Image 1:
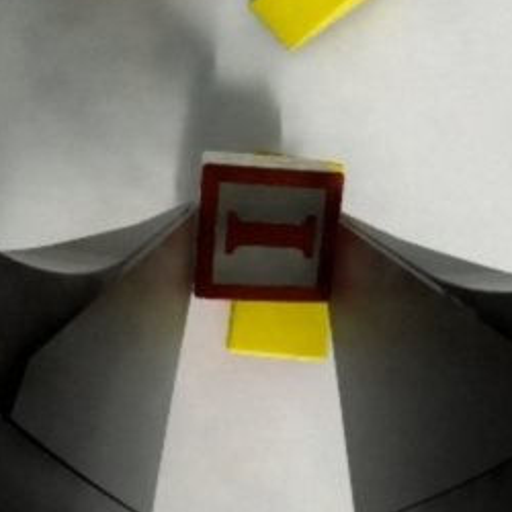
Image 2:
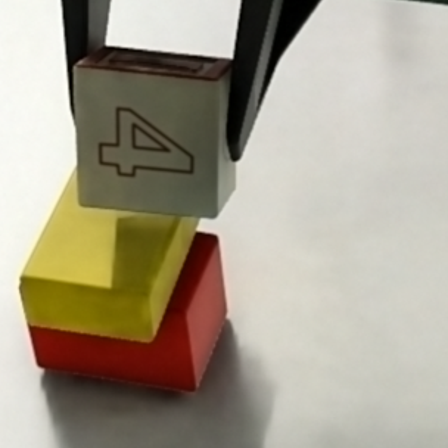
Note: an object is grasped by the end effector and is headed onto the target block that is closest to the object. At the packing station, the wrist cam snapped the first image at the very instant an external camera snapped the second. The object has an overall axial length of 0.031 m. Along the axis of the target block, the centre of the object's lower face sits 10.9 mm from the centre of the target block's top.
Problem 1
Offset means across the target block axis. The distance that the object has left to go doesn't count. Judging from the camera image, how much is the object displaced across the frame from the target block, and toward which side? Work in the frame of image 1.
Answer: 11 mm toward the left

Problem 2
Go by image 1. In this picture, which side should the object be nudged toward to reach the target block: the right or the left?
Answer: It should be nudged toward the right.

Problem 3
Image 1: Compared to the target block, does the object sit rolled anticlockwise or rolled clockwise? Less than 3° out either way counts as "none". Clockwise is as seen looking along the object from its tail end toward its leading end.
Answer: Anticlockwise

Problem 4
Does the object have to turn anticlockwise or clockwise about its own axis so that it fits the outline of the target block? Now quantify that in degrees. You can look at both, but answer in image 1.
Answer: Clockwise, 5°

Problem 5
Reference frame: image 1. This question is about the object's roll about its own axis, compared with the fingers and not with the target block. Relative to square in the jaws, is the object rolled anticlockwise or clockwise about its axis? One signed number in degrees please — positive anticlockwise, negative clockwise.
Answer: -1

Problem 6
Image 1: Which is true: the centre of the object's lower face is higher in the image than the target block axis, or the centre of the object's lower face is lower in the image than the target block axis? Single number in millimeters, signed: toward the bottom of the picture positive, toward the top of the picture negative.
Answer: -11

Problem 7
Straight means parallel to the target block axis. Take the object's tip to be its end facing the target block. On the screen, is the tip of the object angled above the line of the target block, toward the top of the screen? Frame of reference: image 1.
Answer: Yes

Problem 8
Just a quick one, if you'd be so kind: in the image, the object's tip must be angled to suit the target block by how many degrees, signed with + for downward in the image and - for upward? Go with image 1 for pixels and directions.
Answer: +23°
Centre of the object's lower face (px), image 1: (254, 209)
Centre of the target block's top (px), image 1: (289, 254)
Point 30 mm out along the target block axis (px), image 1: (313, 241)
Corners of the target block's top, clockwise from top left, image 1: (252, 148), (345, 163), (328, 361), (226, 351)
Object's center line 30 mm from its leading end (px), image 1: (268, 239)
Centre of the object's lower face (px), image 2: (159, 198)
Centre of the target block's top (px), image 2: (119, 205)
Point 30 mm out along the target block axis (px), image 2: (107, 93)
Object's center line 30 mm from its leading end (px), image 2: (159, 63)
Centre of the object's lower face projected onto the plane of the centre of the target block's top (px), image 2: (163, 237)
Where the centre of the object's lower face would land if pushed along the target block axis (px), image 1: (250, 216)

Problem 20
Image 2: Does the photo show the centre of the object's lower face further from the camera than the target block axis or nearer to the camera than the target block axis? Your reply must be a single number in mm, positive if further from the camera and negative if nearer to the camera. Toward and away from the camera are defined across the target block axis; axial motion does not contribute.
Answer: -13
